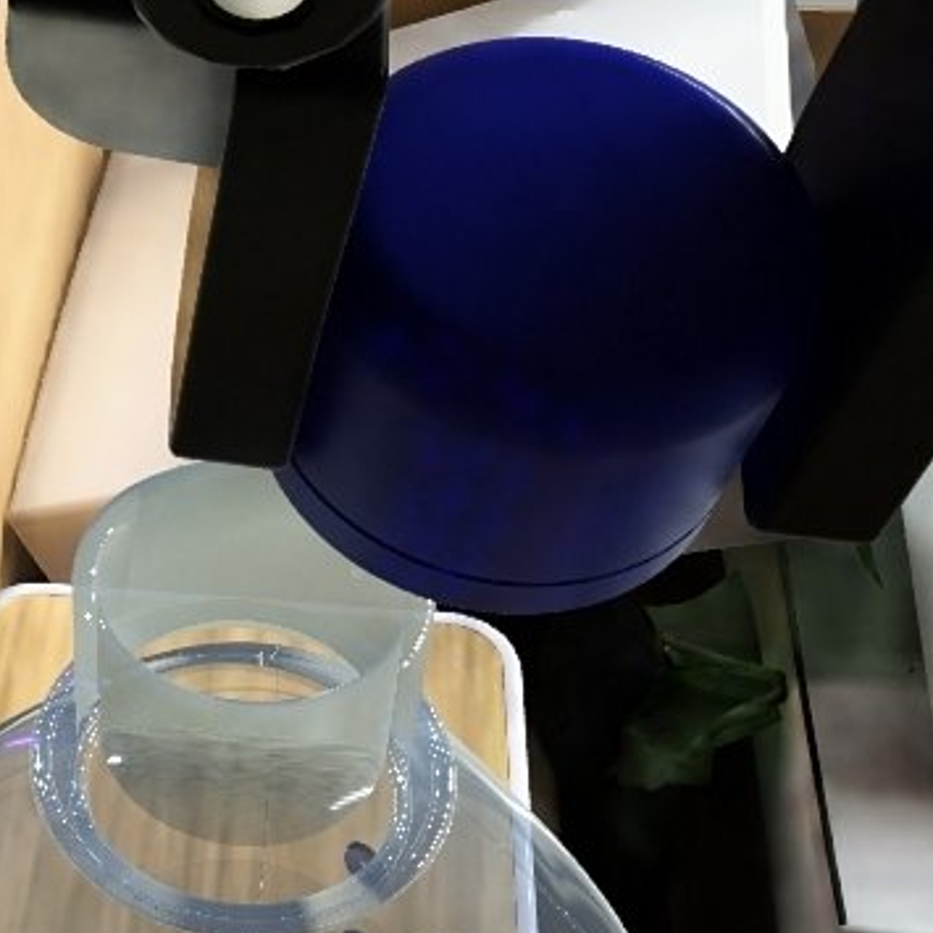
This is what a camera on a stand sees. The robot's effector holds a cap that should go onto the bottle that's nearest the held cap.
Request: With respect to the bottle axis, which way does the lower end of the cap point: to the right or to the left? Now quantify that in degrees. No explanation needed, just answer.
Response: 6° left
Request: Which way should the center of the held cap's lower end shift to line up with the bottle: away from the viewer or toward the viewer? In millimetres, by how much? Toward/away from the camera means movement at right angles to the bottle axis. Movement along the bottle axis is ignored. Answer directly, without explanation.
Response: 6.4 mm toward
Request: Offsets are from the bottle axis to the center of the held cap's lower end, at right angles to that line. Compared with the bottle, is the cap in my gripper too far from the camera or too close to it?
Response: It's too far from the camera.
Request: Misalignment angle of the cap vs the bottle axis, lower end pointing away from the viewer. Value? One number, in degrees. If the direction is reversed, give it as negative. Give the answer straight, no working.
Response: 13
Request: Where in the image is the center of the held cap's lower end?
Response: [484, 412]
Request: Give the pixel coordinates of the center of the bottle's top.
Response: [251, 580]
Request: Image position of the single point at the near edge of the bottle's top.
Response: [227, 721]
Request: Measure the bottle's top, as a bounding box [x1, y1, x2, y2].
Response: [70, 453, 436, 724]
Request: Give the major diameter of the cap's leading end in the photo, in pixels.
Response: 477
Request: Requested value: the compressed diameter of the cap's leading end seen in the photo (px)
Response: 375
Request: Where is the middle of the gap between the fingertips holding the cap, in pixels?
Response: [499, 371]
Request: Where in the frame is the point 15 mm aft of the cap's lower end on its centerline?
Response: [540, 278]
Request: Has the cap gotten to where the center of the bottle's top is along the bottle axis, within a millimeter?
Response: No
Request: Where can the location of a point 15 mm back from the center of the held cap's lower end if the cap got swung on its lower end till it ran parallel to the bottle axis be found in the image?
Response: [514, 237]
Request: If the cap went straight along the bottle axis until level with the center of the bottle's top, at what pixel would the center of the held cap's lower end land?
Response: [462, 539]
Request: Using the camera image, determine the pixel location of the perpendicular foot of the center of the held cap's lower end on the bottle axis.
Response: [259, 455]
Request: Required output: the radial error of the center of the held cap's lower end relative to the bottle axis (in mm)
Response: 15.4
